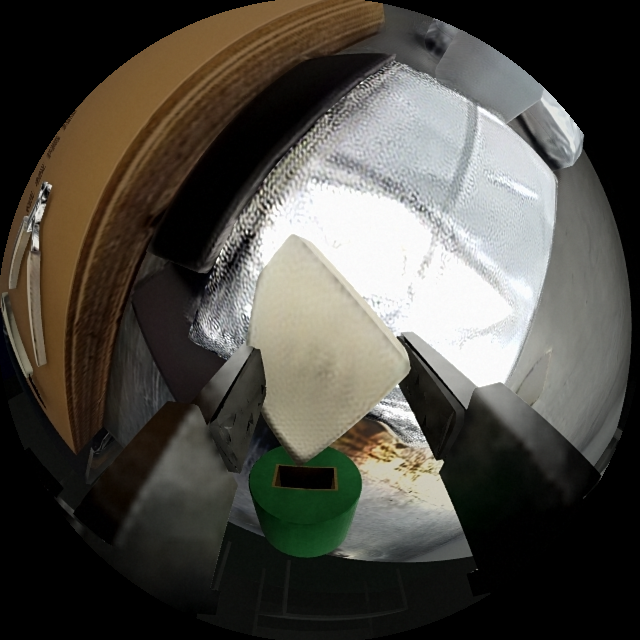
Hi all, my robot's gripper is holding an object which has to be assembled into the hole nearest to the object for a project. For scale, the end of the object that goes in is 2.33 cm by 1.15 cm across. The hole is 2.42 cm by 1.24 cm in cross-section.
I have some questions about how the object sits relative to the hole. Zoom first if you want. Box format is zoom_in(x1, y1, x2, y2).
zoom_in(150, 190, 480, 520)
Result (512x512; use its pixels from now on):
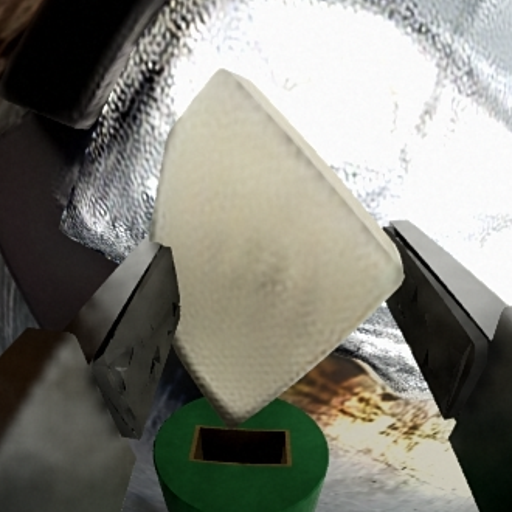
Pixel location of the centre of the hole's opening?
(241, 446)
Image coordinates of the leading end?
(239, 414)
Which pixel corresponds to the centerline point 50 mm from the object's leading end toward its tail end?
(241, 220)
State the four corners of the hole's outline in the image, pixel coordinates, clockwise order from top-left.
(199, 427), (285, 431), (287, 464), (193, 459)
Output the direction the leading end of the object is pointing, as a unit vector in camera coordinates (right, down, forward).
[-0.04, 0.98, 0.18]
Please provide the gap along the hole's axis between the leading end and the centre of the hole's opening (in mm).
13.4 mm
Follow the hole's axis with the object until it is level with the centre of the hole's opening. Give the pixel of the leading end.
(239, 446)
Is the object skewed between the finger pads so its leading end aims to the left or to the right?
Left
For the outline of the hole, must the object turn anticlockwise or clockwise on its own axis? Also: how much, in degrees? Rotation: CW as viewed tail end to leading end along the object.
Anticlockwise, 19°
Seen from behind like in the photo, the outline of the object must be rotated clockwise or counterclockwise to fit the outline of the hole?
counterclockwise
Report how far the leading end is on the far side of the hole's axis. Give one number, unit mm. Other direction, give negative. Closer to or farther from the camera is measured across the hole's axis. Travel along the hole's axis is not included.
-0.2
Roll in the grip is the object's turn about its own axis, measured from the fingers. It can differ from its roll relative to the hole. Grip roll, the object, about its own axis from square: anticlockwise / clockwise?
Clockwise
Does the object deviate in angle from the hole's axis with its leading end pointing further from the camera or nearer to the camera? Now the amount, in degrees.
0°
